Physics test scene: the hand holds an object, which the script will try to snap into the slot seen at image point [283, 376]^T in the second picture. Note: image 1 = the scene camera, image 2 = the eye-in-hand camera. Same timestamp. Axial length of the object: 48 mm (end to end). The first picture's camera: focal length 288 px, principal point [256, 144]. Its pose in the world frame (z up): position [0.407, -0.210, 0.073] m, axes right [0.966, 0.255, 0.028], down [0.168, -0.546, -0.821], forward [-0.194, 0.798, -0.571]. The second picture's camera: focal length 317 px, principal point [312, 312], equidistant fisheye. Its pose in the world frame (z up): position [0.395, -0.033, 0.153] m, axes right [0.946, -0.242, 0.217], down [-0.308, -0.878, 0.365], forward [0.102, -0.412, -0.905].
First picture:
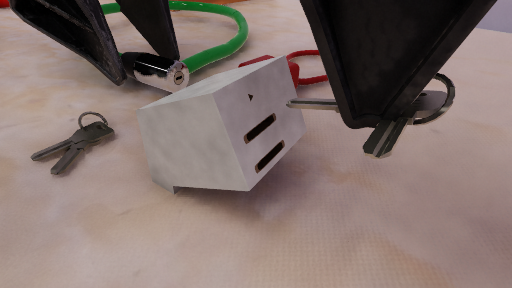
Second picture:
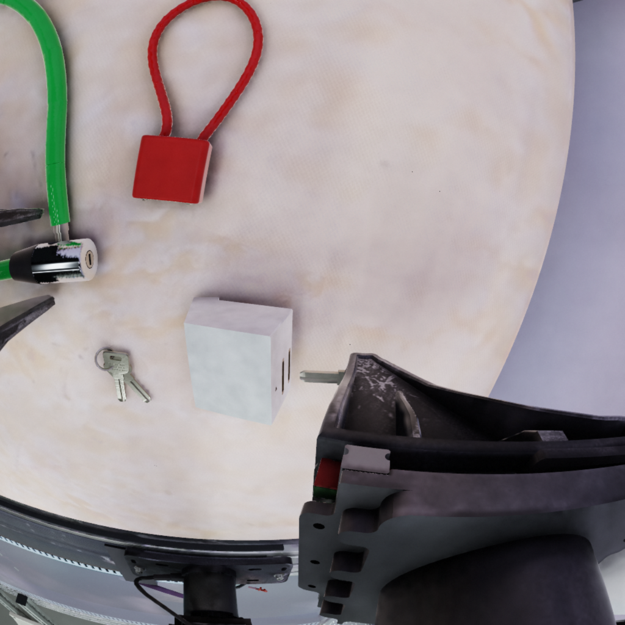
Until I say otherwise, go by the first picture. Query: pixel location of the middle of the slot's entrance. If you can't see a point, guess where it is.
[261, 127]
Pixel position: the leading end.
[287, 103]
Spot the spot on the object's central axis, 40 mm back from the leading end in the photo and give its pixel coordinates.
[419, 108]
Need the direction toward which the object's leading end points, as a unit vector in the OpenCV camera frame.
[-0.83, -0.11, 0.54]
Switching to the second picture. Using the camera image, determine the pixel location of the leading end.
[299, 375]
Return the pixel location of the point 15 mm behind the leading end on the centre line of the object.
[331, 377]
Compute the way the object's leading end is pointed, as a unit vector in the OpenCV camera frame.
[-1.00, -0.05, 0.01]
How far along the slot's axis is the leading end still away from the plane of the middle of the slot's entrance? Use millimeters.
10.1 mm
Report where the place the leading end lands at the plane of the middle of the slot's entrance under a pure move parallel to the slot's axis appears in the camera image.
[279, 372]
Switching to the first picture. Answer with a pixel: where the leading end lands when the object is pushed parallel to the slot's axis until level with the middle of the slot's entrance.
[264, 106]
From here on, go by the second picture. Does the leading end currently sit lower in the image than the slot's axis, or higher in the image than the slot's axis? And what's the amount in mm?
higher, 1.9 mm
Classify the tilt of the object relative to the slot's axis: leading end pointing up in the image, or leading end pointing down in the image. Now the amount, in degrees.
down, 6°
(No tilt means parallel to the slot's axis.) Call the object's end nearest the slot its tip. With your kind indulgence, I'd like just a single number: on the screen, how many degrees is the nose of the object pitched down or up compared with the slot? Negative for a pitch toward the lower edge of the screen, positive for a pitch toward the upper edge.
-6°
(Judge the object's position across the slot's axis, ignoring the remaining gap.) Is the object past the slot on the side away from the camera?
No
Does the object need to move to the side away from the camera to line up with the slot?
Yes
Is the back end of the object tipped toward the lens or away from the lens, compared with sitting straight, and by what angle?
Away from the lens, 9°
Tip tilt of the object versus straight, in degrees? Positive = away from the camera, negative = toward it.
-9°
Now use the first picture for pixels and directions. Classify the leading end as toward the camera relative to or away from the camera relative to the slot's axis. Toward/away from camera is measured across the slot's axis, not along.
away
